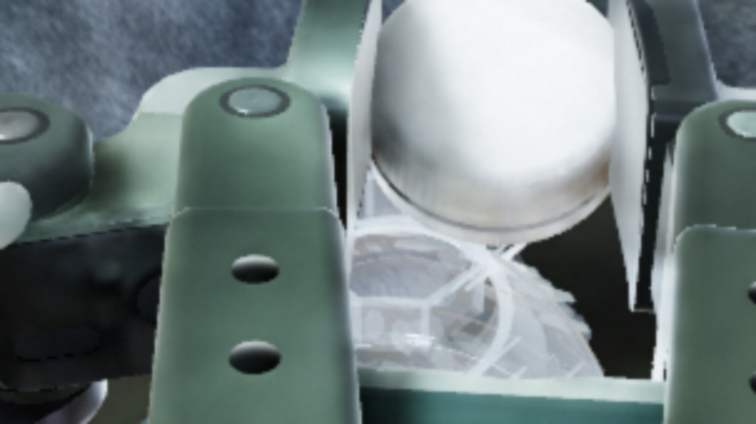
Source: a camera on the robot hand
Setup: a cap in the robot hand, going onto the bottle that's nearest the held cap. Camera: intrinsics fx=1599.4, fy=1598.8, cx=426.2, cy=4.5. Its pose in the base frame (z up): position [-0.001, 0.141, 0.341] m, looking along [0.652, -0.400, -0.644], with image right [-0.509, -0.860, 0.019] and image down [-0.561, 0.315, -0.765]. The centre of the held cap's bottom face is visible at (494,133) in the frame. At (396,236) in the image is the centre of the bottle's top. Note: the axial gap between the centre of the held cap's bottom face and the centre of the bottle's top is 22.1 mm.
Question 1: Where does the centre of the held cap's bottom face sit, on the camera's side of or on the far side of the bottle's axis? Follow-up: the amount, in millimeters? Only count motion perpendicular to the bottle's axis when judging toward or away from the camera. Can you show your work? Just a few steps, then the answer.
Lower end at (494,133), bottle at (396,236)
Gap along the axis ≈ 22.1 mm
Pushed straight on, it lands at (485,267)
Its miss has a component of 27.4 px towards the camera
Scale that way ≈ 6.39 px/mm
Offset = 27.4 / 6.39 = 4.3 mm
Answer: camera's side, 4.3 mm

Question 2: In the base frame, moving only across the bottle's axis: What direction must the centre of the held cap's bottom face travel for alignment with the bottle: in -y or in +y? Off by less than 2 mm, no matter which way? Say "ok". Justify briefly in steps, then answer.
Move right ≈ -10.8 mm, along [-0.54, -0.84, 0.00]
Move away from the camera ≈ 4.3 mm, along [0.84, -0.54, 0.00]
y: -10.8 × -0.84 + 4.3 × -0.54 = 6.8 mm
Answer: +y

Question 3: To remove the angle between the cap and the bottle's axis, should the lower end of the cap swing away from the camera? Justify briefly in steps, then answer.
Lower end at (494,133)
10 mm back along its center line: (497,79)
If it were straight, that would be at (498,66)
The difference has a component of 11.8 px towards the camera
At about 6.45 px/mm, that's 11.8 / 6.45 = 1.8 mm
Its top leans asin(1.8 / 10) = 10° that way, so its lower end points away from the camera
Answer: no

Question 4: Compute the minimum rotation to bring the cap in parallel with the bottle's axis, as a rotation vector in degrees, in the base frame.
[6, 9, 0]

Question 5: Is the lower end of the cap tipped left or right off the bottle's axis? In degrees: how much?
right, 1 degree

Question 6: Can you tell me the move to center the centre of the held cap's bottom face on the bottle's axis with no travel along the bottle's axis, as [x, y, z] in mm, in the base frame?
[9.4, 6.8, 0.0]
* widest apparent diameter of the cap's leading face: 260 px
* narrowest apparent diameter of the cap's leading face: 213 px
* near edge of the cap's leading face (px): (493,247)
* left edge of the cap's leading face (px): (364,129)
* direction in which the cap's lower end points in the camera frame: [0.00, 0.63, 0.77]
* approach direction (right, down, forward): [-0.02, 0.77, 0.64]
